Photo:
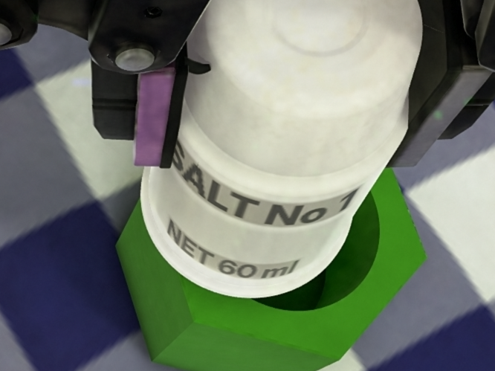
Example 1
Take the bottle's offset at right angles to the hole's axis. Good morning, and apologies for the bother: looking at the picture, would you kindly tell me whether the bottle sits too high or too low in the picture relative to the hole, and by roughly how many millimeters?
Too low, by 4.2 mm
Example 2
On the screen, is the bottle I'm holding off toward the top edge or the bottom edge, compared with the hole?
bottom
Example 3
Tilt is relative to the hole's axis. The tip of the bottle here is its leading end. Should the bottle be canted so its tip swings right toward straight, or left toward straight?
Left
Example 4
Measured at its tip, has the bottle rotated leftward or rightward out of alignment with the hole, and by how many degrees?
Rightward, 8.0°
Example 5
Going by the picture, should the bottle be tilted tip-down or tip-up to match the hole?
tip-up
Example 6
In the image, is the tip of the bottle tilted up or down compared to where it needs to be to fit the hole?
down
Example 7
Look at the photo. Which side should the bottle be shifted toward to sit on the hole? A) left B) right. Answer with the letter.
B
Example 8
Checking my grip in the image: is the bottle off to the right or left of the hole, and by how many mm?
Left, 18.1 mm
